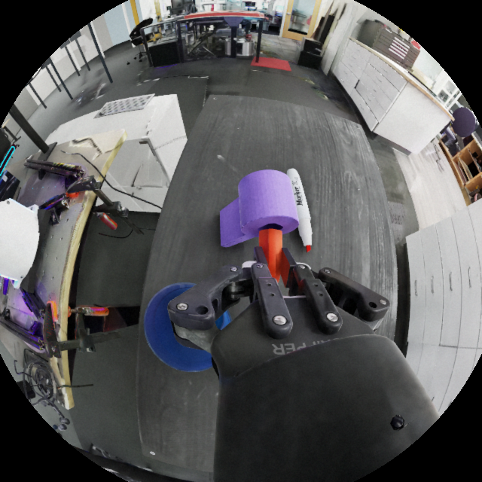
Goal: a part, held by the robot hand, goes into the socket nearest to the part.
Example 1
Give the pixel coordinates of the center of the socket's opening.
(270, 228)
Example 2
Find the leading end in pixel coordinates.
(270, 231)
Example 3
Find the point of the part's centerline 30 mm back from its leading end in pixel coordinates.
(270, 261)
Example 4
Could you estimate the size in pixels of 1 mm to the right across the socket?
1.0
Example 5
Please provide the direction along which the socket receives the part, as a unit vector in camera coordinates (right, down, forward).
[-0.06, -0.96, 0.29]
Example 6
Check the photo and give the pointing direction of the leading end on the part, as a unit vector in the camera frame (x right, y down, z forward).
[0.04, -0.96, 0.26]
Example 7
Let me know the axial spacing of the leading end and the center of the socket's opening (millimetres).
1.5 mm
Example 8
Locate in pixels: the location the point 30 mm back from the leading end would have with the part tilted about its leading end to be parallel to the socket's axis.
(274, 261)
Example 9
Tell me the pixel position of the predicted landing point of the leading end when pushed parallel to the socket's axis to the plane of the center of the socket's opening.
(270, 229)
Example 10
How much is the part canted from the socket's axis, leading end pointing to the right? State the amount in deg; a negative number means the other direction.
6
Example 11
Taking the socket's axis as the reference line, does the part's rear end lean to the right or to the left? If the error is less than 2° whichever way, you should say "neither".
Left
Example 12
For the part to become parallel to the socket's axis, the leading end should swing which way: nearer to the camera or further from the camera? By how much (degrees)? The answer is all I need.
0°
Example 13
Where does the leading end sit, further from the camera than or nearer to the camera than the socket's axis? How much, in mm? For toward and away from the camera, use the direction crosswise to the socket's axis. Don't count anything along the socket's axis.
Can't tell exactly from this view: probably between 6.0 mm nearer and 7.0 mm further. A closer look or another angle would help.
